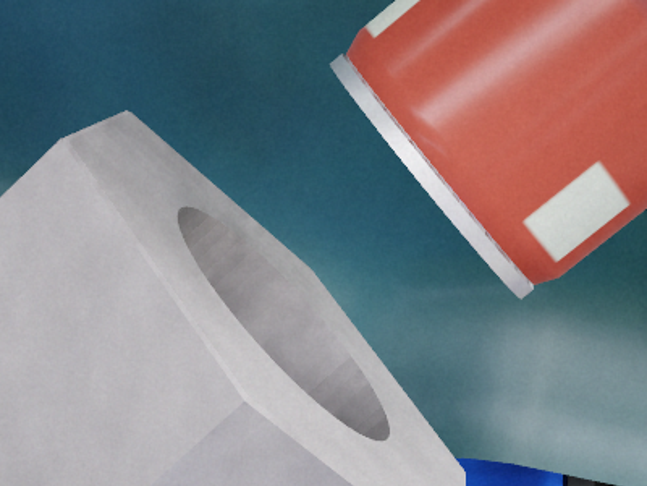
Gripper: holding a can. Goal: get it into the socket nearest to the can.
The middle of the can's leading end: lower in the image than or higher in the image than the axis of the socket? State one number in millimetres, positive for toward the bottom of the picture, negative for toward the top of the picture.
-1.8

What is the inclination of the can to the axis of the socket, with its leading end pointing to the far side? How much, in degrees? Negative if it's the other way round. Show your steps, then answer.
If it were straight, the can would be seen about 85° from end-on
It's seen about 88° from end-on
Its back end leans 88 - 85 = 3° to the far side, so its leading end points to the near side
=> -3

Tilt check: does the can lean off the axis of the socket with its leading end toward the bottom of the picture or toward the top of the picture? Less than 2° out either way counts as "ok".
up

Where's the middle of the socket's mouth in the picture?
(285, 321)

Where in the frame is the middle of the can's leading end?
(425, 180)

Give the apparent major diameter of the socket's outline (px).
309 px

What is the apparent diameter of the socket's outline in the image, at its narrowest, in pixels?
65 px

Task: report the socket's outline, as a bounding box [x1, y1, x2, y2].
[177, 207, 389, 441]

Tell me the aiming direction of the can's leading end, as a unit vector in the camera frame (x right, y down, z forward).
[-0.76, 0.62, 0.17]

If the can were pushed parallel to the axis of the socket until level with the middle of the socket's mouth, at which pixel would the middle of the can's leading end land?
(275, 316)

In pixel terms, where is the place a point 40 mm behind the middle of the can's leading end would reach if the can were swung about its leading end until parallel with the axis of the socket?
(609, 14)
